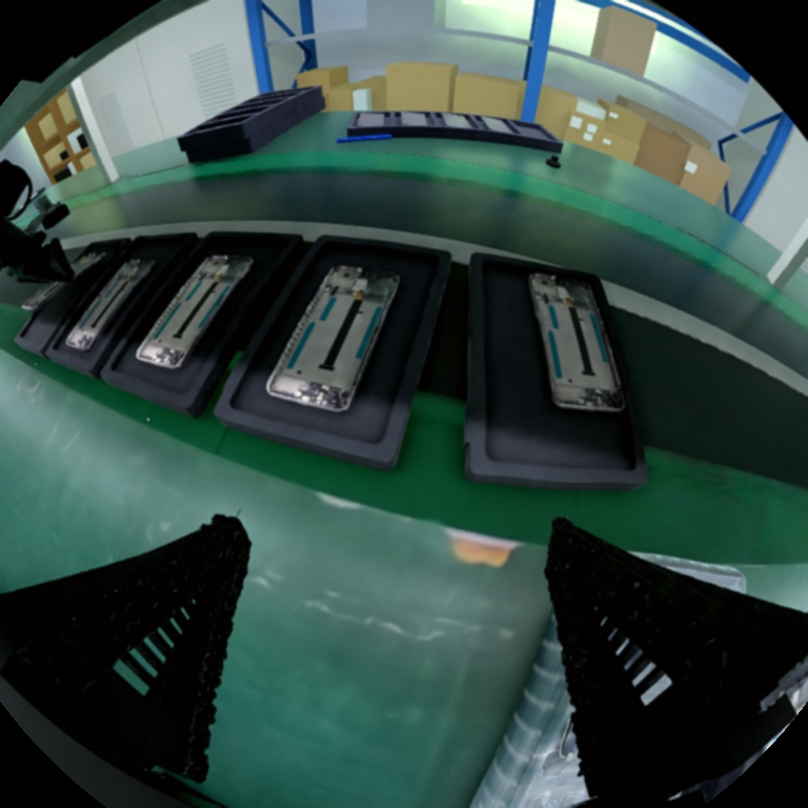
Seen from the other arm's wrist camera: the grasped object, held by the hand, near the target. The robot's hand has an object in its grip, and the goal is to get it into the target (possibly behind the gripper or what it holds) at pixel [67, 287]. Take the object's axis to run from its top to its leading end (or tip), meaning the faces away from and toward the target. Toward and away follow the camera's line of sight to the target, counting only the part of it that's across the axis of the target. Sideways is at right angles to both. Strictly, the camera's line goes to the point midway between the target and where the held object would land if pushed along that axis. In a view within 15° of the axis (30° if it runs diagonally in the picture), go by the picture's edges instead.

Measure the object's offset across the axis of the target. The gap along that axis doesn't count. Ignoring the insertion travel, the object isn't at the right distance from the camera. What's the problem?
It's too close to the camera.
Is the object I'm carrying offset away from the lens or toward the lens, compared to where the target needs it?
It's offset toward the lens.
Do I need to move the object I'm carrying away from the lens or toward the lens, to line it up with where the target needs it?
I need to move it away from the lens.
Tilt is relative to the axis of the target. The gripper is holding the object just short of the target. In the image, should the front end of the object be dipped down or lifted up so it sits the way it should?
up
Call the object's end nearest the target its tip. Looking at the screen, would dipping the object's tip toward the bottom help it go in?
No
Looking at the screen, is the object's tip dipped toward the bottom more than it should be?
Yes
